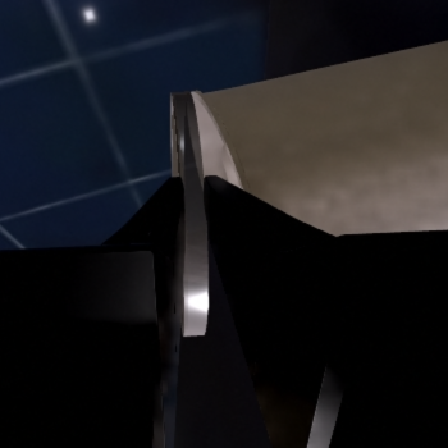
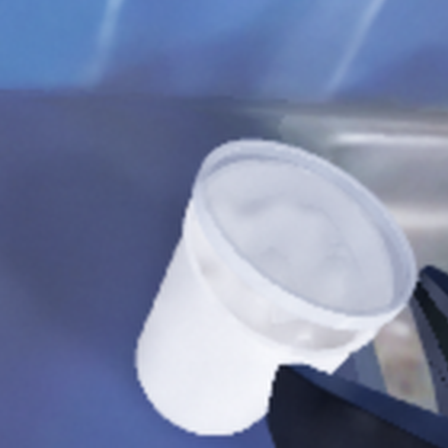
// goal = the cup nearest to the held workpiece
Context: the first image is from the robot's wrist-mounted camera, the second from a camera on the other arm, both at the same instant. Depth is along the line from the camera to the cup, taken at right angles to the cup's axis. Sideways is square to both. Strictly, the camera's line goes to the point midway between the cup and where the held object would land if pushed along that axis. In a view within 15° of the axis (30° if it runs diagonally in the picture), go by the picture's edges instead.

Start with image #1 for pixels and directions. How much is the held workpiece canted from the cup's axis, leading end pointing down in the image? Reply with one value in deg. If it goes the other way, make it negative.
13.7
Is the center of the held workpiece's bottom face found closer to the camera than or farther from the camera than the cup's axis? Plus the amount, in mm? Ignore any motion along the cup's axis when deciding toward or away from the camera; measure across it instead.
Farther, 1 mm
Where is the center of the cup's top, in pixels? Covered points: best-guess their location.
(220, 201)
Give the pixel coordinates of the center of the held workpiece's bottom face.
(192, 208)
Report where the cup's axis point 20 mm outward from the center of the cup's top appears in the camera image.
(181, 212)
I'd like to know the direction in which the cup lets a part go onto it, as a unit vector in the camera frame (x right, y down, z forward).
[0.96, -0.28, 0.04]
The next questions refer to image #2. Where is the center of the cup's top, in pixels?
(294, 251)
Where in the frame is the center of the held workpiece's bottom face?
(305, 232)
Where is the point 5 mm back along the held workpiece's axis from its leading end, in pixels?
(309, 225)
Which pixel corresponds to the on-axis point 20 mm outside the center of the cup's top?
(311, 227)
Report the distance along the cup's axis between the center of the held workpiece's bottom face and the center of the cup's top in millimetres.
14 mm
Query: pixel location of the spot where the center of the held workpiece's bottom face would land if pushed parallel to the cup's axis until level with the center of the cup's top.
(293, 249)
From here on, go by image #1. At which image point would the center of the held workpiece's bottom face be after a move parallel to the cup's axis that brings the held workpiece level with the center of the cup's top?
(219, 200)
